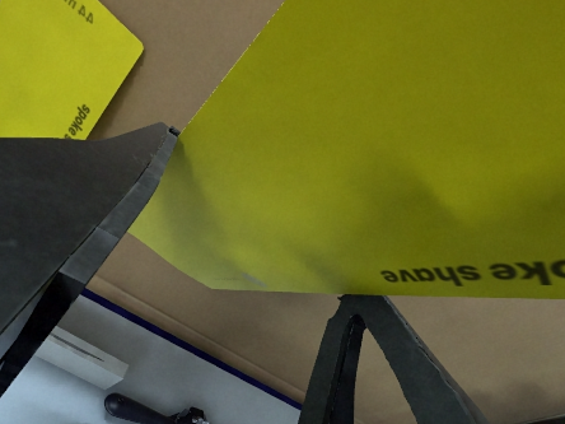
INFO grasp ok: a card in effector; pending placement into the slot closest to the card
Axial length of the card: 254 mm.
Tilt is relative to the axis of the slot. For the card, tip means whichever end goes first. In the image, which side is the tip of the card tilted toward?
Right

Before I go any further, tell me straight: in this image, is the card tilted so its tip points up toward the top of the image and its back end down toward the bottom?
Yes

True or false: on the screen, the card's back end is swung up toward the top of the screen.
False
